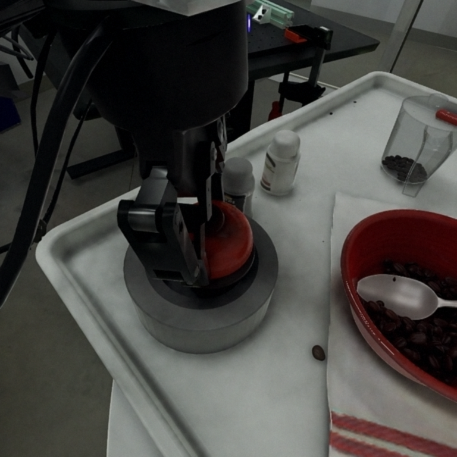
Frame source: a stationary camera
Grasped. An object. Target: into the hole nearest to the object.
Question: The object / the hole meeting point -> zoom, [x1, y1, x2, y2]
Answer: [110, 140, 330, 360]
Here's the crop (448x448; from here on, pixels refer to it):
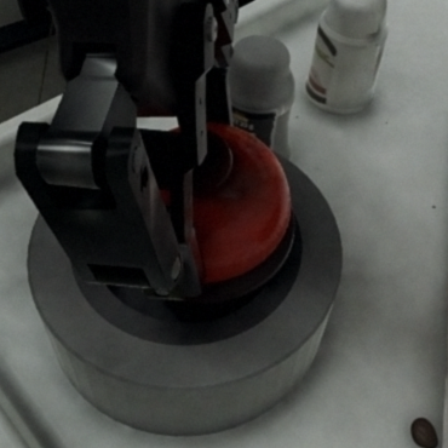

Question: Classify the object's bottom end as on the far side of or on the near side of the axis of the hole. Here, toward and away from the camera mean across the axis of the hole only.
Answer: far side

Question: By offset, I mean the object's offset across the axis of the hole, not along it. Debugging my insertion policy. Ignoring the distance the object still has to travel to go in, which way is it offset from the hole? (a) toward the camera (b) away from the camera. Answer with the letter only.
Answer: b

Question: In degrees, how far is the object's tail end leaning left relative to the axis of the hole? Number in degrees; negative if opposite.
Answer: 2

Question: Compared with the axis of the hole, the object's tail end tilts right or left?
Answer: left

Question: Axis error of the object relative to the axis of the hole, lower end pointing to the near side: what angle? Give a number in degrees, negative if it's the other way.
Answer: -1

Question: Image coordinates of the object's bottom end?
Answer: [204, 224]

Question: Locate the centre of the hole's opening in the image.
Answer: [187, 238]

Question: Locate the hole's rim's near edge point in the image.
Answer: [186, 322]

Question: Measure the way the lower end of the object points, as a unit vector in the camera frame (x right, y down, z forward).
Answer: [-0.01, 0.64, 0.77]

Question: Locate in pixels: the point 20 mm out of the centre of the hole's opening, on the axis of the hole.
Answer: [187, 208]

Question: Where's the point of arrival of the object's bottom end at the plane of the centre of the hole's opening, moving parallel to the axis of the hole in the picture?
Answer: [204, 229]
